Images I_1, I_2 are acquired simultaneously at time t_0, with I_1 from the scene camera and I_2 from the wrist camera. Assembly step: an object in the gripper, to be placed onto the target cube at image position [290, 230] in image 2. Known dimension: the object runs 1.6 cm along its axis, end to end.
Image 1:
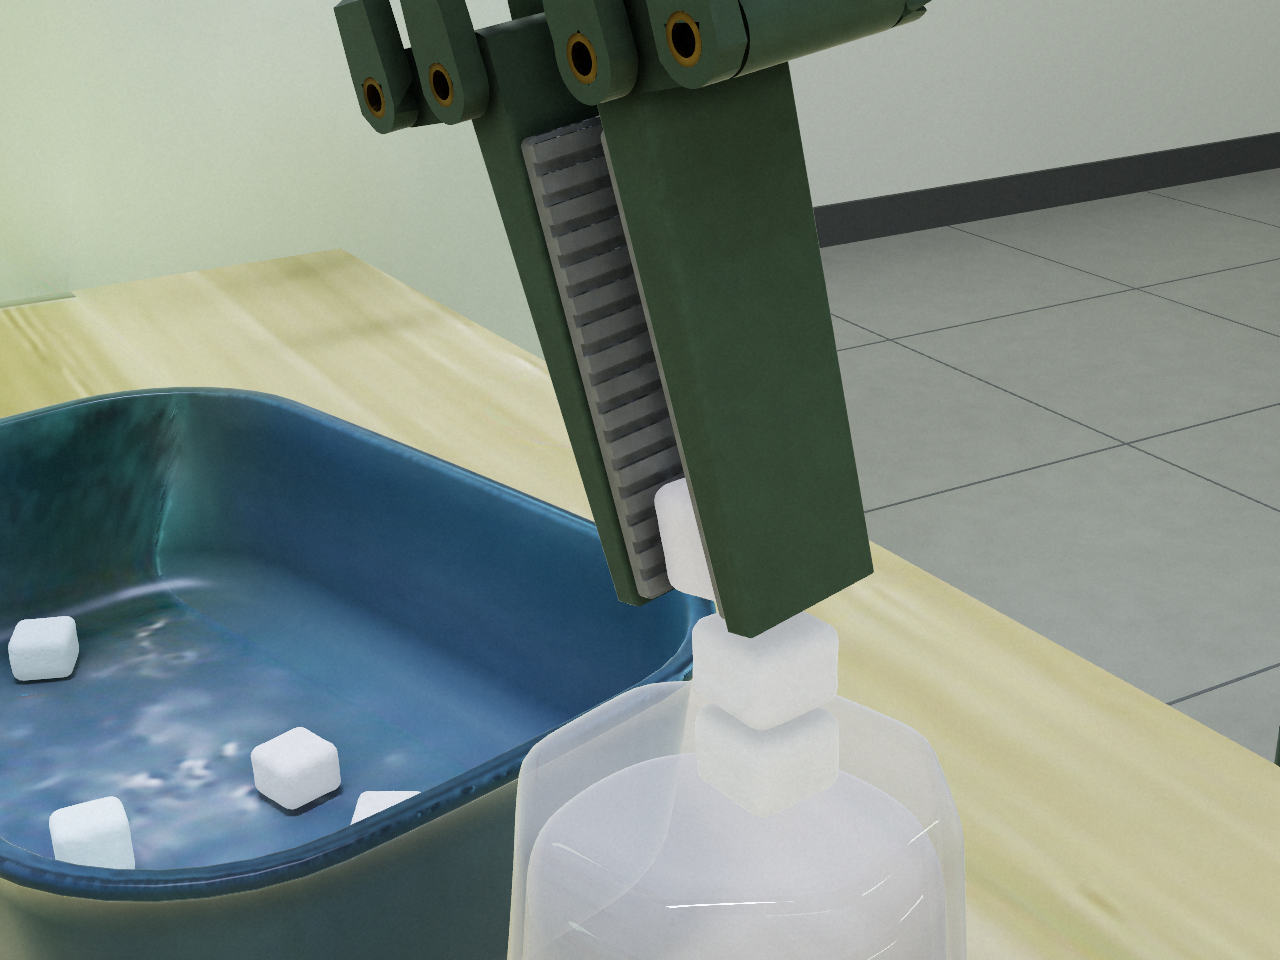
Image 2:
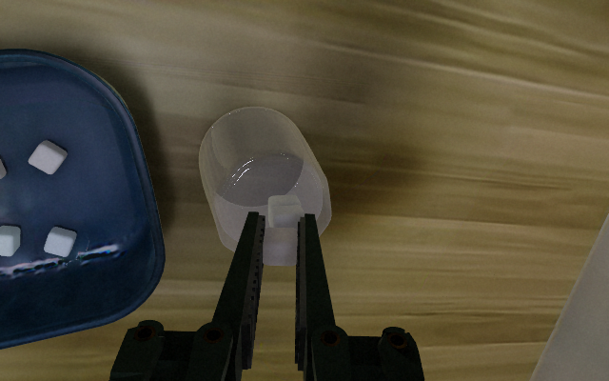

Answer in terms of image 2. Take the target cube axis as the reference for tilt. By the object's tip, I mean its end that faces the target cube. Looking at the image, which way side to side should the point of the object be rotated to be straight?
Left
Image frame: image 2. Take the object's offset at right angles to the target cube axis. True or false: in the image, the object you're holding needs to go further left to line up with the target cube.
False
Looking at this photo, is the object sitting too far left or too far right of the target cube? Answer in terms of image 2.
It's sitting too far left.
